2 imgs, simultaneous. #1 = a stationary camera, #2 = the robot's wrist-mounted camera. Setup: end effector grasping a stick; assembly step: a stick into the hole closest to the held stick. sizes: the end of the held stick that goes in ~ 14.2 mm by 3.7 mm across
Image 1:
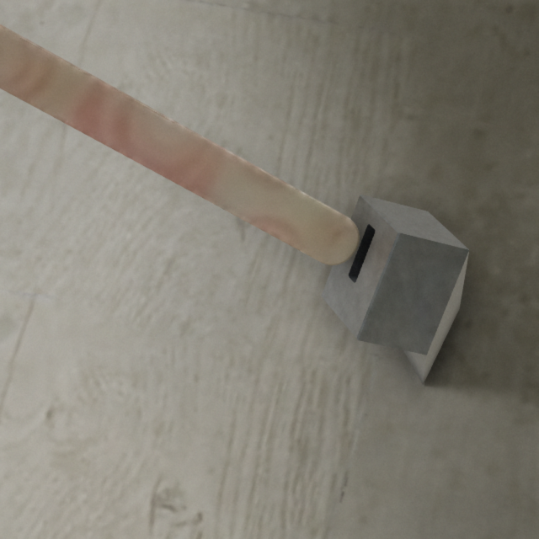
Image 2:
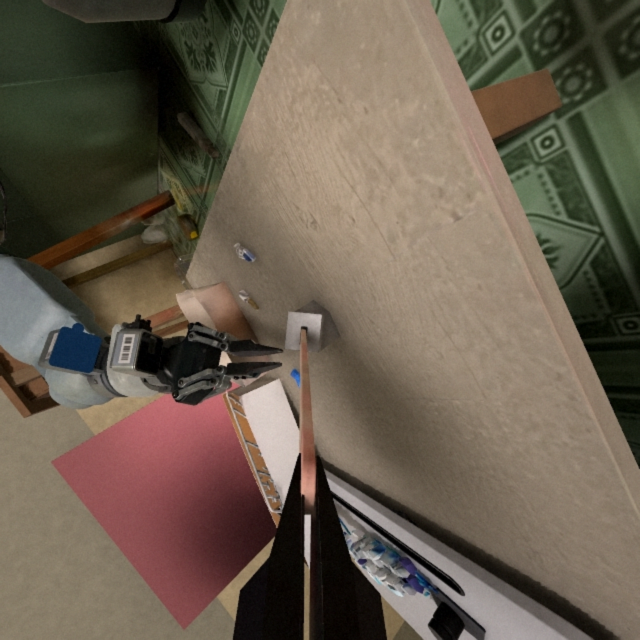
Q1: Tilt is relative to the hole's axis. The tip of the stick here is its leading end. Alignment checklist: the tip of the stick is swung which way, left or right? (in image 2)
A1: left
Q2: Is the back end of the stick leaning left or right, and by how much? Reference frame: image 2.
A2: Right, 8°
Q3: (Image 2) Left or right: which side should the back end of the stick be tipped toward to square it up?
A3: Left
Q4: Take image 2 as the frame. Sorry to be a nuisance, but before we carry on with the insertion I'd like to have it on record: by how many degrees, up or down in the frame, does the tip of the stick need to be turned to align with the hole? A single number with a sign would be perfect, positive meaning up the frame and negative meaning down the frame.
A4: -13°
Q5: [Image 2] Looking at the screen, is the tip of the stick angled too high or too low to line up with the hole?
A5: Too high
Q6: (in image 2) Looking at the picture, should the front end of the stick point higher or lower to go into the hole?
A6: lower
